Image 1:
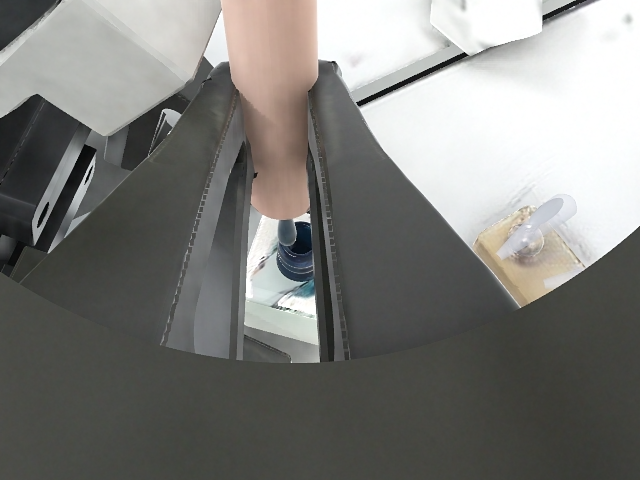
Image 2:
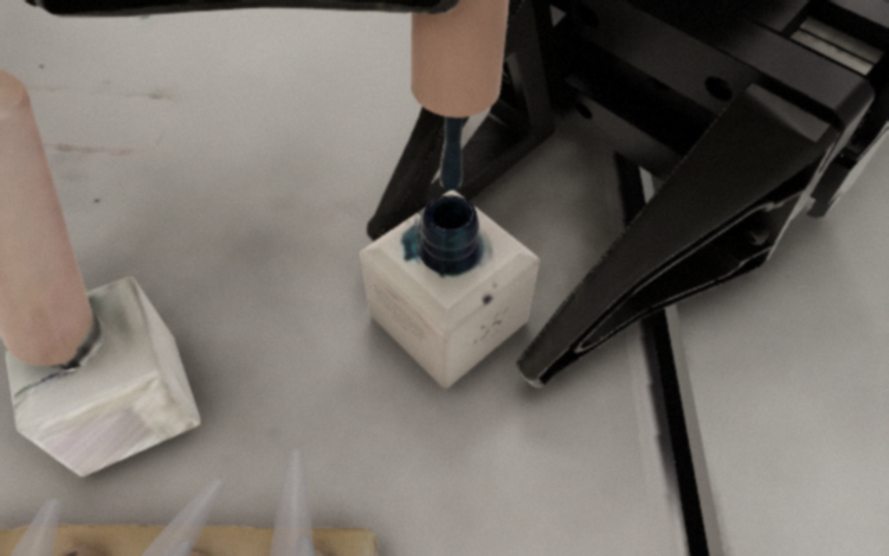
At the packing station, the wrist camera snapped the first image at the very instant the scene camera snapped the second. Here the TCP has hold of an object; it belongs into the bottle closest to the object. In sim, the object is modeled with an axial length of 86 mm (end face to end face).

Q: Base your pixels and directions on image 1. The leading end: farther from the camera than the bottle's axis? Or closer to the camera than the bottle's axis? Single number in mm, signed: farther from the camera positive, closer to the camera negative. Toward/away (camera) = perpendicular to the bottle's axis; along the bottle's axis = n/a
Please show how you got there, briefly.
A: Image 1: leading end at [287, 240], bottle at [300, 239]
Image 2: leading end at [450, 186], bottle at [450, 213]
Let g be the gap along the axis, d the offset away from image 1's camera, and s the offset to the right in image 1
s ≈ -3.4 mm
In image 1 it looks 0.0 mm out along the axis: 0.41 g + 0.91 d + 0.02 s = 0.0
In image 2 it looks 5.6 mm out along the axis: 0.66 g - 0.35 d - 0.67 s = 5.6
Solving: g = 4.1 mm, d = -1.8 mm
Answer: -1.8

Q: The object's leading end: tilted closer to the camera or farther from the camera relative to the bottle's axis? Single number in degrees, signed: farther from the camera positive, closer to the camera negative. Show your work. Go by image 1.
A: If it were straight, the object would be seen about 25° from end-on
It's seen about 26° from end-on
Its rear end leans 26 - 25 = 1° farther from the camera, so its leading end points closer to the camera
Answer: -1
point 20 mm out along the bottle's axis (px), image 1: [299, 203]
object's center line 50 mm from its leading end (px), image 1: [278, 117]
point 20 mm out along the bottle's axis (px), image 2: [451, 140]
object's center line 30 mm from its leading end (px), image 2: [456, 63]
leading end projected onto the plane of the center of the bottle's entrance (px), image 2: [450, 199]
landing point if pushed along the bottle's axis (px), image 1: [287, 246]

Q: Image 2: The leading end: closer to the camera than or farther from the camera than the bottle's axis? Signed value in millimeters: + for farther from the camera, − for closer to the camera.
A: 3.8

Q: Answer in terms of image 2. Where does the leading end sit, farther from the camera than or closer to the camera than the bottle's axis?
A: farther
